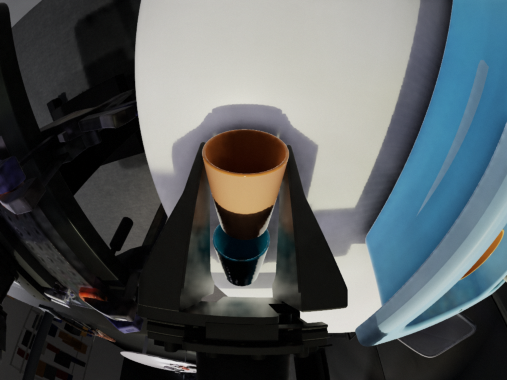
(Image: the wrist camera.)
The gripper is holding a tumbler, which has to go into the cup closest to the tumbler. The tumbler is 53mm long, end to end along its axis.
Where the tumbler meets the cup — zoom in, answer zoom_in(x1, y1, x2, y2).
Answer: zoom_in(160, 120, 350, 310)
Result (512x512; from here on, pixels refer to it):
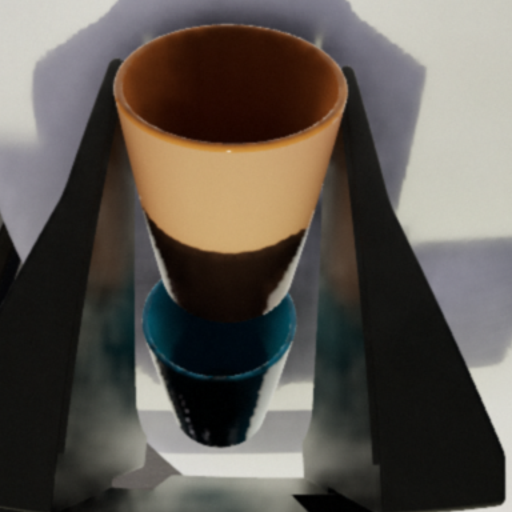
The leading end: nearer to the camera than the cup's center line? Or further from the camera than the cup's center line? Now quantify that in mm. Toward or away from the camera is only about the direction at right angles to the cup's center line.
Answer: 4 mm nearer
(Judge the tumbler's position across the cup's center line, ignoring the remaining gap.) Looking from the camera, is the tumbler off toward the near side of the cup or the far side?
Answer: Near side
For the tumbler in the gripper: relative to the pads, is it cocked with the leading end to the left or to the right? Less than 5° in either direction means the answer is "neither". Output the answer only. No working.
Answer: neither
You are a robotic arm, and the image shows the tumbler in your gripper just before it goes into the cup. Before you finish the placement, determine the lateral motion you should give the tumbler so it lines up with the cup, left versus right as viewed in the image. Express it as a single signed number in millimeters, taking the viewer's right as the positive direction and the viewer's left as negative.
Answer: -2 mm
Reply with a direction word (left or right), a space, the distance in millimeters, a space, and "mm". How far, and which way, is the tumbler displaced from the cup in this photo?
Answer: right 2 mm
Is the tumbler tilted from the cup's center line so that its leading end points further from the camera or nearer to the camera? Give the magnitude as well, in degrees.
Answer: 1.3° further
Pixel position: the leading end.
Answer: (227, 271)
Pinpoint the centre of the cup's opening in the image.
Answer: (219, 314)
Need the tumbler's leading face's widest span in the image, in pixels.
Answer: 130
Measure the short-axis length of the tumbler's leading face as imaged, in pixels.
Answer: 100
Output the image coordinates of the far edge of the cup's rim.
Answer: (219, 261)
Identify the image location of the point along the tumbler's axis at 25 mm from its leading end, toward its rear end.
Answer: (228, 192)
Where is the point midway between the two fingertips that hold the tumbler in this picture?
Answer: (238, 77)
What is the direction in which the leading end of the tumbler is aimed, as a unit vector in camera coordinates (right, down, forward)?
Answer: [-0.04, 0.74, 0.67]
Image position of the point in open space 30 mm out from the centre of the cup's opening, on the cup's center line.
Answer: (219, 235)
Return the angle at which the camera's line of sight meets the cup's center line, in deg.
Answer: 37.1
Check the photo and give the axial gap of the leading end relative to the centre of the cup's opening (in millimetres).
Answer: 22
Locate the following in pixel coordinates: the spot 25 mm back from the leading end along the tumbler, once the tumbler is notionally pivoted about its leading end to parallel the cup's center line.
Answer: (228, 190)
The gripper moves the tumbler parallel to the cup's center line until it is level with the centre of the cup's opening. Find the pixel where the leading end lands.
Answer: (226, 326)
